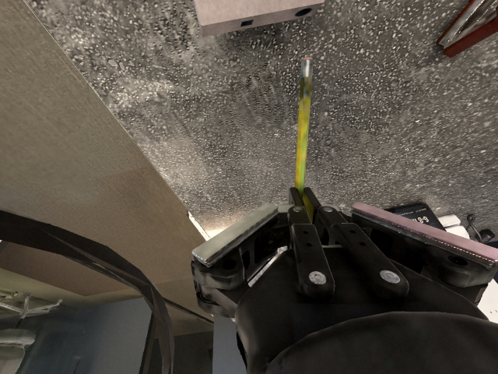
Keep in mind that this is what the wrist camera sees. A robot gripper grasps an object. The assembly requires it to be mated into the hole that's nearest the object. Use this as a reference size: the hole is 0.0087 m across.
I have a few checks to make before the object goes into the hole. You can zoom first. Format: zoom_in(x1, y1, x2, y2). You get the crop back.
zoom_in(230, 0, 360, 130)
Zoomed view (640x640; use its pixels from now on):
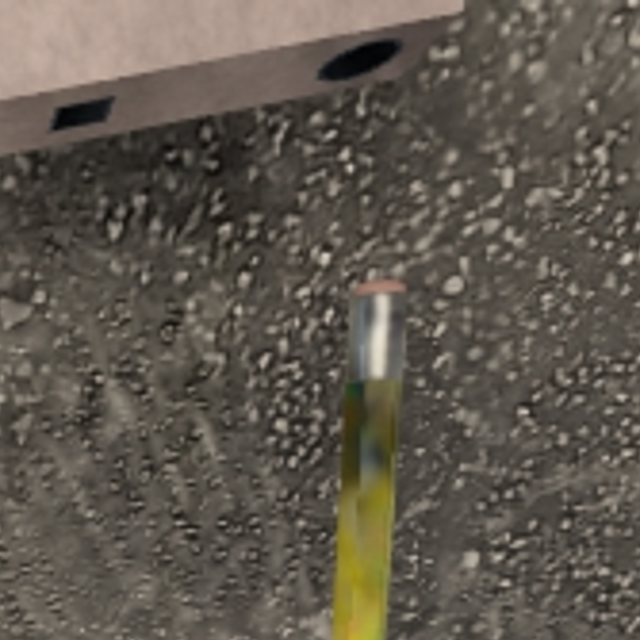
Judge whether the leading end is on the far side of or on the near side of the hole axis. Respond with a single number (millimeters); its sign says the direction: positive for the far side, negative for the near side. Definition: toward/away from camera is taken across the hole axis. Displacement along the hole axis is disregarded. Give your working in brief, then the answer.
Leading end at (377, 283), hole at (359, 61)
Gap along the axis ≈ 22.7 mm
Pushed straight in, it lands at (355, 75)
Its miss has a component of 12.6 px to the far side
Scale that way ≈ 2.89 px/mm
Offset = 12.6 / 2.89 = 4.4 mm
Answer: 4.4
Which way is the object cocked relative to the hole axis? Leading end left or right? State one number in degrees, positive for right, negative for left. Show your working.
Leading end at (377, 283)
30 mm back along its center line: (362, 529)
If it were straight, that would be at (402, 524)
The difference has a component of 40.9 px left
At about 7.49 px/mm, that's 40.9 / 7.49 = 5.5 mm
Its tail end leans asin(5.5 / 30) = 11° that way, so its leading end points right
Answer: 11
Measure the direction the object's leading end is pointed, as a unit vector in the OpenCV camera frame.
[-0.04, -0.92, -0.38]
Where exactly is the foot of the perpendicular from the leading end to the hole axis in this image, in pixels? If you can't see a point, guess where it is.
(382, 276)
